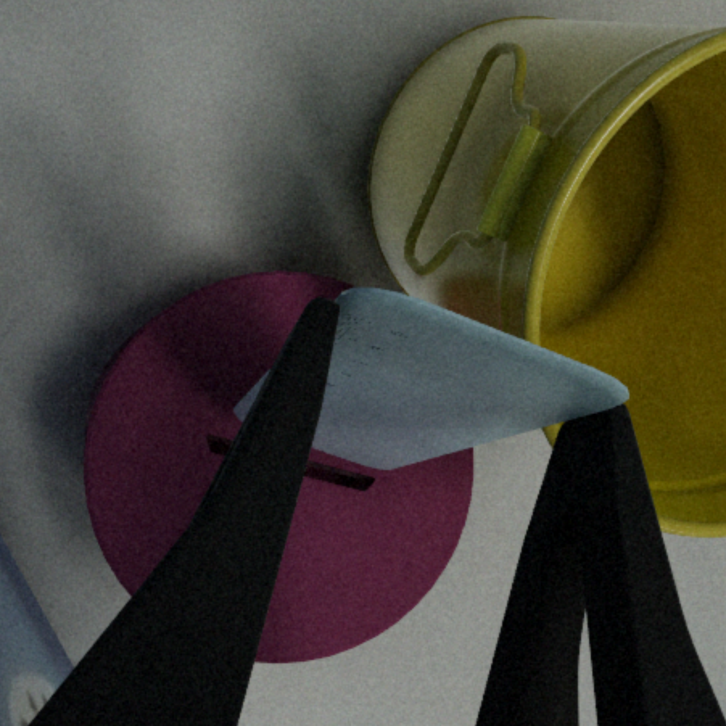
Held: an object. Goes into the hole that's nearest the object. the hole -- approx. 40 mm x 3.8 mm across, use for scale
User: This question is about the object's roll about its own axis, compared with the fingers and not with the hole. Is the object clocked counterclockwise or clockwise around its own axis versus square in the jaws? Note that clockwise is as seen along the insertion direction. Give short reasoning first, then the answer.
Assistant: Across its leading end, its midline runs from (244, 421) to (372, 465)
Square in the fingers, that would run from (243, 423) to (373, 464)
So it's rolled about 2° clockwise
=> Clockwise
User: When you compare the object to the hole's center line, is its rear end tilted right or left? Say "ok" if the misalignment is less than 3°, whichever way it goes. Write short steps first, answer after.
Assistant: Leading end at (309, 444)
50 mm back along its center line: (363, 416)
If it were straight, that would be at (366, 435)
The difference has a component of 3.2 px left
At about 5.44 px/mm, that's 3.2 / 5.44 = 0.6 mm
Its rear end leans asin(0.6 / 50) = 1° that way, so its leading end points right
=> ok
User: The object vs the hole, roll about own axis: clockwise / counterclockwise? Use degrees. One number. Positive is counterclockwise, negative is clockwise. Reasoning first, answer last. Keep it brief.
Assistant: Across its leading end, its midline runs from (244, 421) to (372, 465)
Matched to the hole, that would run from (242, 426) to (374, 461)
So it's rolled about 4° clockwise
=> -4
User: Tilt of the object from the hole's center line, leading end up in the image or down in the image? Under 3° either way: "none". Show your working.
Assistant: Leading end at (309, 444)
50 mm back along its center line: (363, 416)
If it were straight, that would be at (366, 435)
The difference has a component of 18.6 px up in the image
At about 5.6 px/mm, that's 18.6 / 5.6 = 3.3 mm
Its rear end leans asin(3.3 / 50) = 4° that way, so its leading end points down in the image
=> Down
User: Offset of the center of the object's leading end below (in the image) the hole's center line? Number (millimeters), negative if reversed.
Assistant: -4.5
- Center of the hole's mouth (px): (291, 464)
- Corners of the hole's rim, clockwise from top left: (207, 433), (374, 477), (370, 493), (203, 450)
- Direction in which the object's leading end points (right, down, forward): [-0.32, 0.14, 0.94]
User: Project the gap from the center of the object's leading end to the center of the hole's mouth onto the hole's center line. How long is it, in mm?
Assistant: Hard to tell from nearly end-on: probably 2 to 27 mm. A side view would help.
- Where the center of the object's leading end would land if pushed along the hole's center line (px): (303, 445)
